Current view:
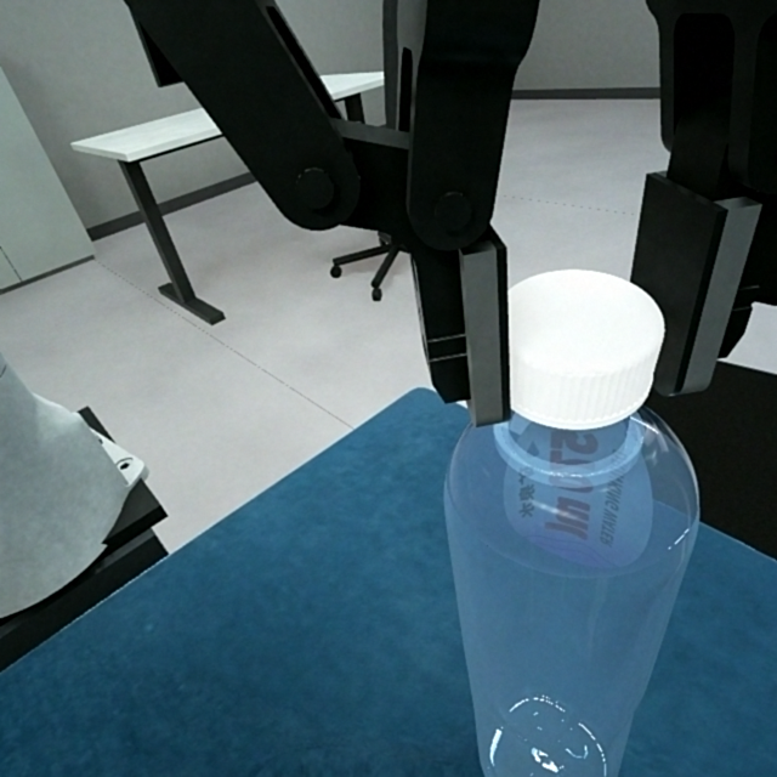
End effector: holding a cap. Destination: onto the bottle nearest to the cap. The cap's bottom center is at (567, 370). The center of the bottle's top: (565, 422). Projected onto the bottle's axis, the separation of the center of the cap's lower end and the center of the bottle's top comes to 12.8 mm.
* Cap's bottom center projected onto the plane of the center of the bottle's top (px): (564, 416)
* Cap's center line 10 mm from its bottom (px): (572, 334)
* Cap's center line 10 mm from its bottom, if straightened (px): (569, 329)
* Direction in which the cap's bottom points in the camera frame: [0.15, 0.68, 0.72]
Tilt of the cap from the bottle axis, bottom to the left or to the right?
Left
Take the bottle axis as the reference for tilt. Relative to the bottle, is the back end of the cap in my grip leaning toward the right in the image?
Yes
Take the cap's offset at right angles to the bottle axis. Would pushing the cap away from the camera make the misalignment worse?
Yes
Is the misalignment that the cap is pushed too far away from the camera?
Yes
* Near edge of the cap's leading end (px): (562, 429)
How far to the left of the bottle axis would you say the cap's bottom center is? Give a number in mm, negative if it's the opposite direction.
0
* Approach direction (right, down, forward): [0.15, 0.79, 0.60]
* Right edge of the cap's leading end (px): (651, 377)
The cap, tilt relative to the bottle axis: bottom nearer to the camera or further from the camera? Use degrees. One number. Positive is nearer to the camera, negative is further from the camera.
-9
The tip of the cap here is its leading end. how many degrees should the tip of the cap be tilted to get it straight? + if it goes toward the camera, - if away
+9°
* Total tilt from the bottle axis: 9°
